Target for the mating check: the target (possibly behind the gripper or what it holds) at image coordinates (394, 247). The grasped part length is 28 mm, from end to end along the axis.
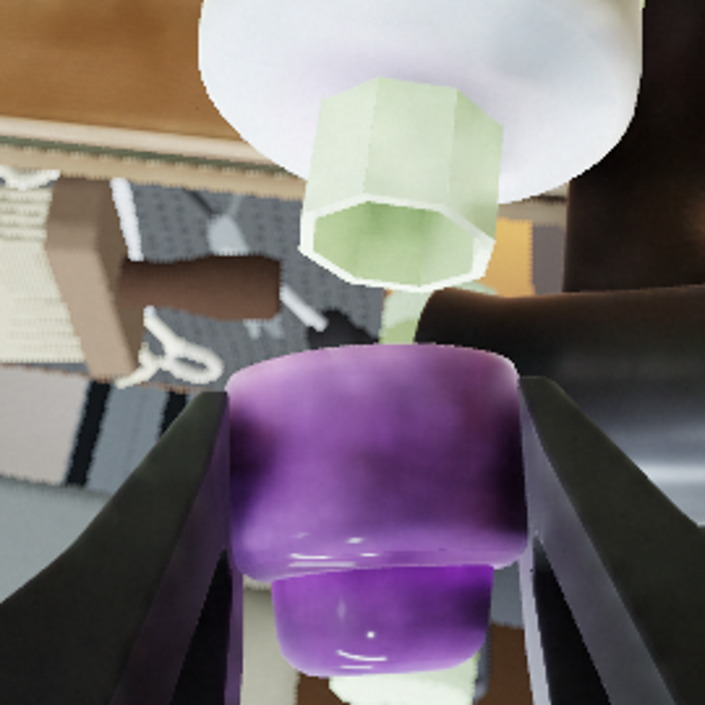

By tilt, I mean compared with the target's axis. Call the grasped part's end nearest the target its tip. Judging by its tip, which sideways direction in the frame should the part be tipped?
Right
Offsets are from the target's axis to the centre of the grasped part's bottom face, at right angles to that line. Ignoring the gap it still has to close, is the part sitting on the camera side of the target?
Yes
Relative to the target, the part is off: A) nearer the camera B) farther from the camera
A
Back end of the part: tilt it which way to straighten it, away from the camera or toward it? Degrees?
Toward the camera, 9.7°
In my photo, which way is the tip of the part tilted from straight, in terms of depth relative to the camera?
Toward the camera
